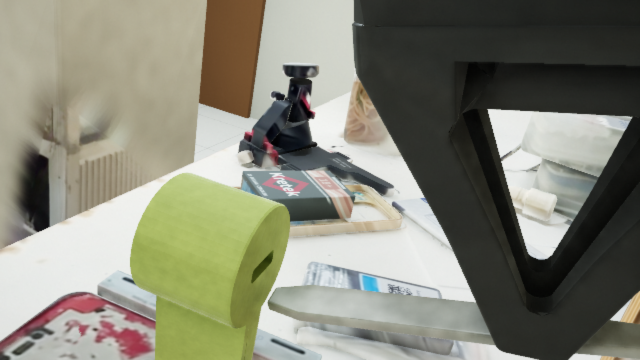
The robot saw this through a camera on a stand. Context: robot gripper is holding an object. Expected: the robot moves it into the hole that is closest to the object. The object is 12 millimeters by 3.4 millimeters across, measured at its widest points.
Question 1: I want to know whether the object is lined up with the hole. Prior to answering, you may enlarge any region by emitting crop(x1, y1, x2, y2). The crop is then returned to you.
crop(190, 140, 410, 360)
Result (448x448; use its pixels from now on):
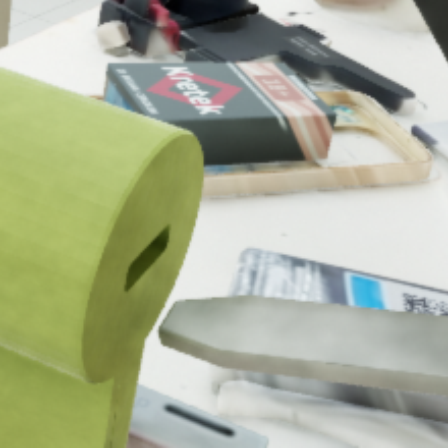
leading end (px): (166, 322)
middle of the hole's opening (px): (148, 257)
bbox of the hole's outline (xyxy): [124, 223, 170, 292]
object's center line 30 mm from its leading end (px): (372, 346)
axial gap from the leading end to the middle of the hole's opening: 4.1 mm
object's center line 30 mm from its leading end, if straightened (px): (369, 403)
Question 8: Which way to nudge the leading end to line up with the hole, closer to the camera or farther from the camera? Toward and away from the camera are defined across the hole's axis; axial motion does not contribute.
closer
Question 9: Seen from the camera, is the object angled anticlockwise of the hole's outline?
Yes
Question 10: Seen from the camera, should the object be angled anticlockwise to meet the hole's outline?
No
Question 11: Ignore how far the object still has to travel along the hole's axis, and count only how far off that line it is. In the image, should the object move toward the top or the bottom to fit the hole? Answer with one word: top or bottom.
top
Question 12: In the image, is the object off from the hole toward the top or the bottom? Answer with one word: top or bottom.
bottom
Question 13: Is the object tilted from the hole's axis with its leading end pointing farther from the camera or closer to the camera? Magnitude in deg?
farther, 12.6 degrees
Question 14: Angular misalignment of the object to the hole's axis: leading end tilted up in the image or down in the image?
down
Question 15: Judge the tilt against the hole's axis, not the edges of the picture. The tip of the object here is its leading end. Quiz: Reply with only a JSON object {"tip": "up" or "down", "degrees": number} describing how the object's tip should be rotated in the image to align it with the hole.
{"tip": "up", "degrees": 13.3}
